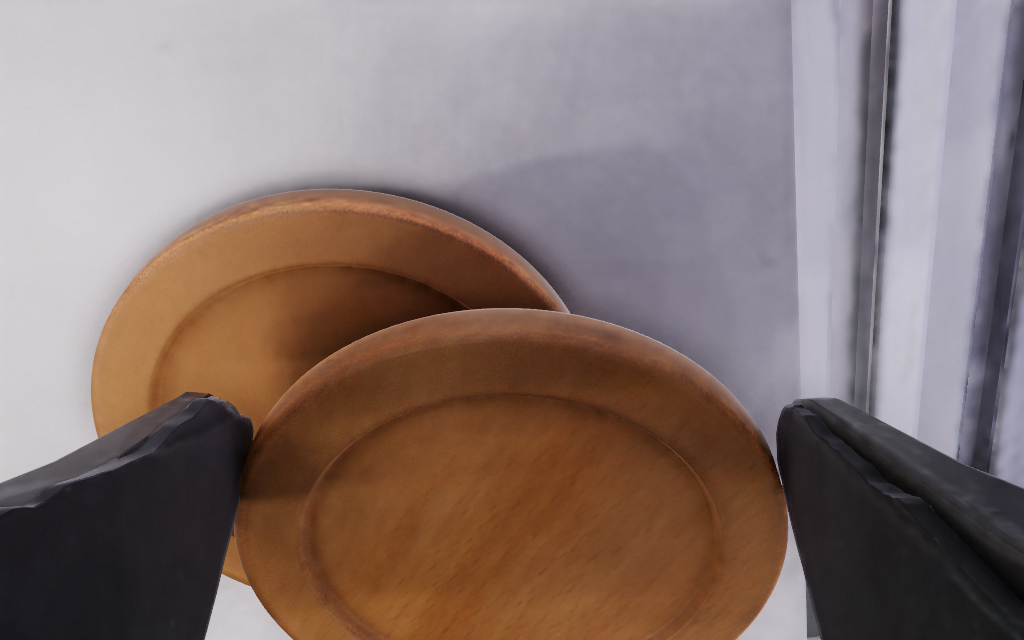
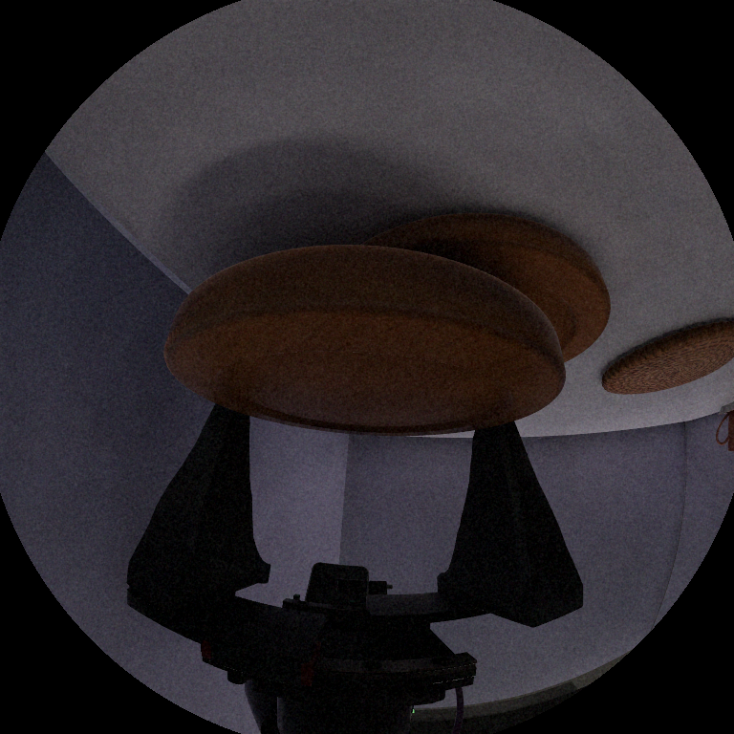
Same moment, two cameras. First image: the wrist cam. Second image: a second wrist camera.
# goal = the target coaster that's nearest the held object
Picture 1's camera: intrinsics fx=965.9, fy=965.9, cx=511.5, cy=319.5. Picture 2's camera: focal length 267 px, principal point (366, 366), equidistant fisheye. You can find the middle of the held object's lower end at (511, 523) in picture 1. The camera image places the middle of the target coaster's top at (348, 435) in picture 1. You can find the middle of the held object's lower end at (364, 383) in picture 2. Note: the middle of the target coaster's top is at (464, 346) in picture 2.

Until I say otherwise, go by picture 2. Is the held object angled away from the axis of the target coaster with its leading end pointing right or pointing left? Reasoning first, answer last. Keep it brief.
Leading end at (364, 383)
10 mm back along its center line: (362, 422)
If it were straight, that would be at (361, 422)
The difference has a component of 1.3 px right
At about 4.06 px/mm, that's 1.3 / 4.06 = 0.3 mm
Its tail end leans asin(0.3 / 10) = 2° that way, so its leading end points left
Final answer: Left
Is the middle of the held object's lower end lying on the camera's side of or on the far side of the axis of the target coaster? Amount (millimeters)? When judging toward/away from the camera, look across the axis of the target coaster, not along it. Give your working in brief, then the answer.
Picture 2: leading end at (364, 383), target coaster at (464, 346)
Picture 1: leading end at (511, 523), target coaster at (348, 435)
Let g be the gap along the axis, d the offset away from picture 2's camera, and s the offset to the right in picture 2
s ≈ -27.4 mm
In picture 2 it looks 7.7 mm out along the axis: 0.92 g + 0.38 d + 0.07 s = 7.7
In picture 1 it looks 9.6 mm out along the axis: 0.64 g - 0.69 d + 0.34 s = 9.6
Solving: g = 15.7 mm, d = -12.8 mm
Final answer: Camera's side, 12.8 mm
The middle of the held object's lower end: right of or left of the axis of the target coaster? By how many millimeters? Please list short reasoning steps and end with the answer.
Leading end at (364, 383), target coaster at (464, 346)
Gap along the axis ≈ 15.8 mm
Pushed straight on, it lands at (369, 326)
Its miss has a component of 95.2 px left
Scale that way ≈ 3.48 px/mm
Offset = 95.2 / 3.48 = 27.4 mm
Final answer: Left, 27.4 mm
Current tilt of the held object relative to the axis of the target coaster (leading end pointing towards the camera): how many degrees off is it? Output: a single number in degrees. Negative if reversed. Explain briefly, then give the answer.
If it were straight, the held object would be seen about 75° from end-on
It's seen about 72° from end-on
Its tail end leans 75 - 72 = 3° towards the camera, so its leading end points away from the camera
Final answer: -3
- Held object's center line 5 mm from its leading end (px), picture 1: (511, 546)
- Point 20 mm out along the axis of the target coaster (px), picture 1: (331, 511)
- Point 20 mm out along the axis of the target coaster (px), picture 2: (466, 411)
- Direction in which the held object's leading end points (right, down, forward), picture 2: [0.06, -0.93, 0.37]
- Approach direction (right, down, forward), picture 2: [0.08, -0.95, 0.31]
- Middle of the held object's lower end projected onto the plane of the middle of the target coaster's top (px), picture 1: (510, 463)
